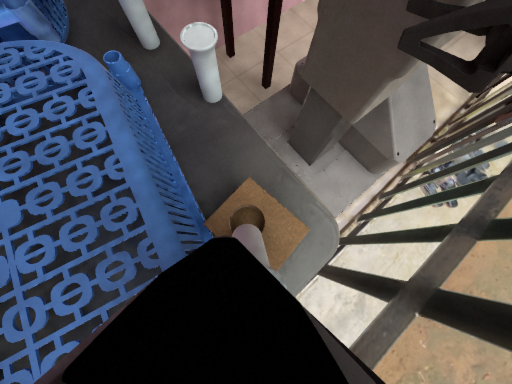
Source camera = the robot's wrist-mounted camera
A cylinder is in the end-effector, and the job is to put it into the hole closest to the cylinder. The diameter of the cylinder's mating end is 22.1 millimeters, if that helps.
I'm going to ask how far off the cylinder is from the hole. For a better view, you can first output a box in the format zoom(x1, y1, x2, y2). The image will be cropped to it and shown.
zoom(180, 160, 300, 280)
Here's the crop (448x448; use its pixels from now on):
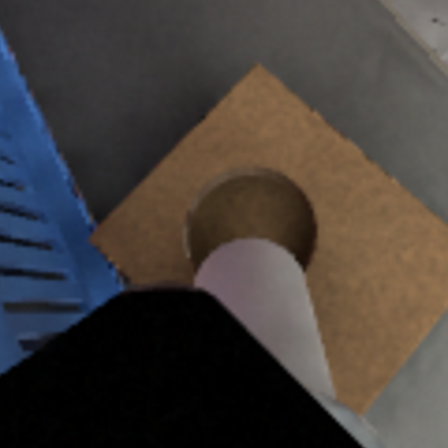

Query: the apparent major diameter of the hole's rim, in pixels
135 px

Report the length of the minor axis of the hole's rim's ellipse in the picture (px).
133 px

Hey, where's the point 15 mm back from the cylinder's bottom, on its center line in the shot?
(251, 323)

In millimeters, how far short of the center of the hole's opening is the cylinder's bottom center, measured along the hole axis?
Unclear from nearly end-on: about 0 to 10 mm. A side view would settle it.

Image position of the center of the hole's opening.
(250, 231)

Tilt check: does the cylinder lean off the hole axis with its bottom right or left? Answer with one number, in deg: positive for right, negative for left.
-2

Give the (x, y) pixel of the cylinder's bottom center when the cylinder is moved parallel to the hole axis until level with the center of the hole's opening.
(250, 292)

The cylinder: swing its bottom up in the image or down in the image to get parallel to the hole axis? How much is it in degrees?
Down, 24°

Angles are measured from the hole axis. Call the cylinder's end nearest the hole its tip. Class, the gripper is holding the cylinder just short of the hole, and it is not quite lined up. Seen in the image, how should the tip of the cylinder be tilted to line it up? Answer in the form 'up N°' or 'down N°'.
down 24°

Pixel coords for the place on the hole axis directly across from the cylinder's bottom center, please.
(250, 227)

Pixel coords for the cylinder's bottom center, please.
(250, 291)

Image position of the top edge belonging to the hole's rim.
(251, 165)

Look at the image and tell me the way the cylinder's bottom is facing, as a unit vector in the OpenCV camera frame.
[-0.06, -0.14, 0.99]

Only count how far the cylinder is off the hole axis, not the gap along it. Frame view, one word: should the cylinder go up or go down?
up

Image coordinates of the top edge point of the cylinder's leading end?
(251, 237)
